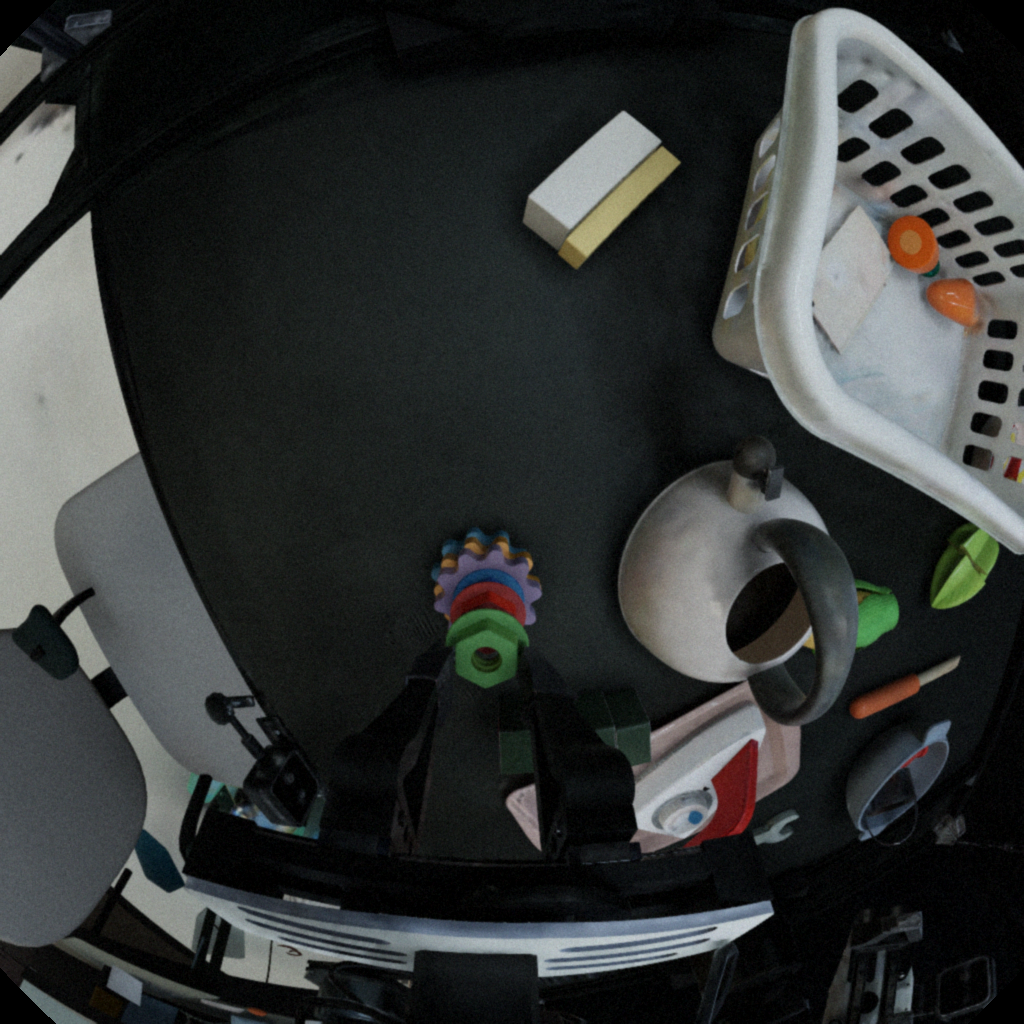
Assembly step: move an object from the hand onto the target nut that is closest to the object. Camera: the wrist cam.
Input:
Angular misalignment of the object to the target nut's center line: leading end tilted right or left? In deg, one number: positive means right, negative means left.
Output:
+2
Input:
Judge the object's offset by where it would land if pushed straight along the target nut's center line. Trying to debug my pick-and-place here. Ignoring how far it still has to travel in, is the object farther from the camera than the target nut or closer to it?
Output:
Farther
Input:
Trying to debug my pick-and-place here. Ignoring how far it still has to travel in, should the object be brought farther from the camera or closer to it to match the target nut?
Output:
Closer
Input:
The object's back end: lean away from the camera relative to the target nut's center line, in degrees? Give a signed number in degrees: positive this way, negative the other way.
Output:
-2
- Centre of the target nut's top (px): [488, 629]
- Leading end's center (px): [487, 644]
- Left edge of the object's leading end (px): [445, 643]
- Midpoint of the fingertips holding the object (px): [486, 652]
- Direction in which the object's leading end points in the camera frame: [-0.02, -0.23, 0.97]
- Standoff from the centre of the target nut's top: 9.8 mm
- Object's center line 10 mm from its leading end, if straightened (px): [487, 657]
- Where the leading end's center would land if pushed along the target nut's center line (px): [487, 632]
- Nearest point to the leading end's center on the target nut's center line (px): [488, 640]
